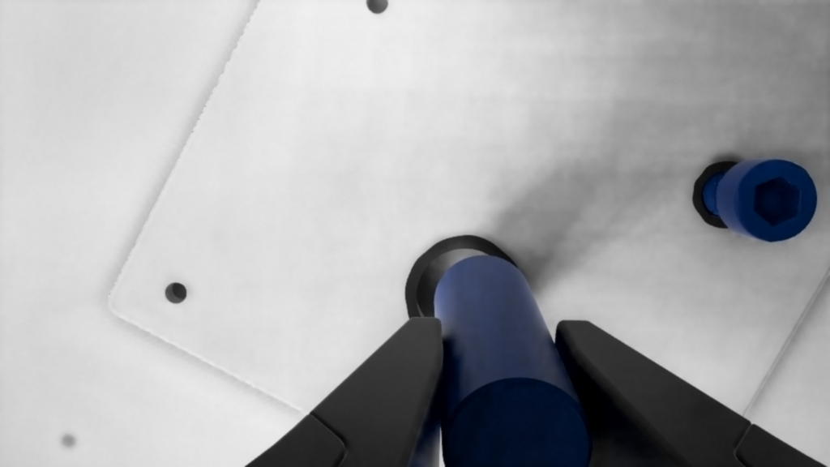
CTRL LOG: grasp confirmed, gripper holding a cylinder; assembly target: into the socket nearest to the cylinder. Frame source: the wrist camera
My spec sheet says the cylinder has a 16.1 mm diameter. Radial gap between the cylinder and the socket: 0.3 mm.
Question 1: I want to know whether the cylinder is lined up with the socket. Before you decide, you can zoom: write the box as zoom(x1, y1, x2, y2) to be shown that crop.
zoom(330, 137, 660, 467)
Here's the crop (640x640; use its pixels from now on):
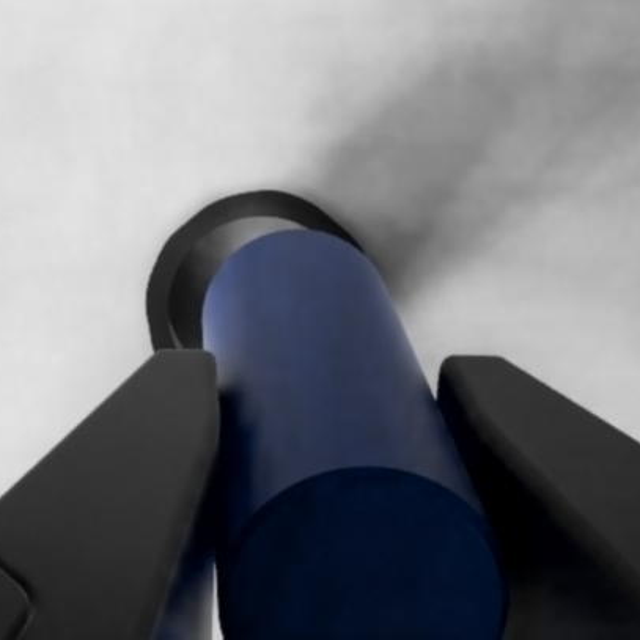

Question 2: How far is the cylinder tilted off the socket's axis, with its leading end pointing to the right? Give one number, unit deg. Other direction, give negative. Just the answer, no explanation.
1

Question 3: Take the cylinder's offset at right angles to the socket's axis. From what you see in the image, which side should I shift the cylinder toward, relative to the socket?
The left

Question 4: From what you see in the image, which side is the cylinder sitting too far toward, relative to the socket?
The right

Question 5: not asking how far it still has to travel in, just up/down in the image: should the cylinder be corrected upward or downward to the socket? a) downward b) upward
a

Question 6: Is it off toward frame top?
Yes

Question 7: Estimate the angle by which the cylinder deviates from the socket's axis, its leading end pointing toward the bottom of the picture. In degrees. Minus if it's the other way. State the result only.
-8

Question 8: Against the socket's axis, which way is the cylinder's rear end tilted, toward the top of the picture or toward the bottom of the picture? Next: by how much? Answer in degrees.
Down, 8°

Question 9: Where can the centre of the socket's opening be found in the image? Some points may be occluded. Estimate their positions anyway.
[261, 309]

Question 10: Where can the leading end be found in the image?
[296, 318]

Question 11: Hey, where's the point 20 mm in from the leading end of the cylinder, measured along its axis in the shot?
[316, 405]

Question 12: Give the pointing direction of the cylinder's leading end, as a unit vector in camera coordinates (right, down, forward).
[0.01, -0.24, 0.97]

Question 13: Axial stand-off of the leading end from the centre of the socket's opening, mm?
Can't tell exactly when looking along the axis: probably 2 to 17 mm. A look from the side would settle it.

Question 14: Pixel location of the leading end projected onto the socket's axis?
[268, 327]

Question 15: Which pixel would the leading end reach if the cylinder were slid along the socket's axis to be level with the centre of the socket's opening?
[287, 300]

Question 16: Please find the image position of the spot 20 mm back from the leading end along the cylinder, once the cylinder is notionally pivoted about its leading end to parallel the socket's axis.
[321, 368]
